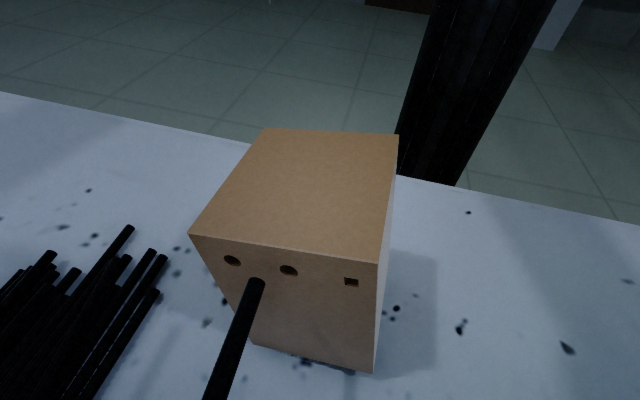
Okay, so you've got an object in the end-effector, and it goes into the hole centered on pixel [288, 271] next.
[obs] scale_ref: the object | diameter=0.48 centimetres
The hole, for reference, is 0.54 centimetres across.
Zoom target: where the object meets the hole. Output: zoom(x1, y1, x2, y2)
zoom(170, 180, 390, 400)
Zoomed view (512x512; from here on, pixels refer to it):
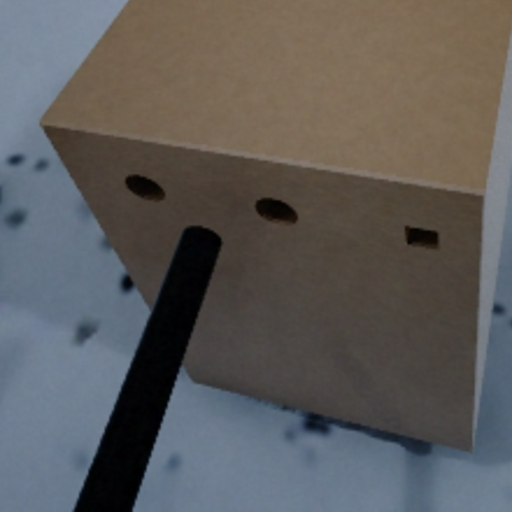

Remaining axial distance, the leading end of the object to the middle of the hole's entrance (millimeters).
6.3 mm

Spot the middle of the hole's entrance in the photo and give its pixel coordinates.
x=276, y=212

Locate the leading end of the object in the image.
x=201, y=239

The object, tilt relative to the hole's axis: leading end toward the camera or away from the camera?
away

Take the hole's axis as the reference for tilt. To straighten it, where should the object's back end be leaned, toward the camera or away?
It should be leaned away from the camera.

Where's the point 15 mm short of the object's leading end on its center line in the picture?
x=156, y=364

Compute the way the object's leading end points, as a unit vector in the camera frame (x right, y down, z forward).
[0.15, -0.63, 0.77]

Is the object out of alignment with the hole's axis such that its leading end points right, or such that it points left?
left

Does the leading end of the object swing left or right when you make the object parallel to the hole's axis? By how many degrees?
5° right

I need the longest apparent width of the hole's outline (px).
45

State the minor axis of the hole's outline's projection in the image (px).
23

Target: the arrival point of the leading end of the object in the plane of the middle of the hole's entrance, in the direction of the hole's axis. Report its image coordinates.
x=222, y=194

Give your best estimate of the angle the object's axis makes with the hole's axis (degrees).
9
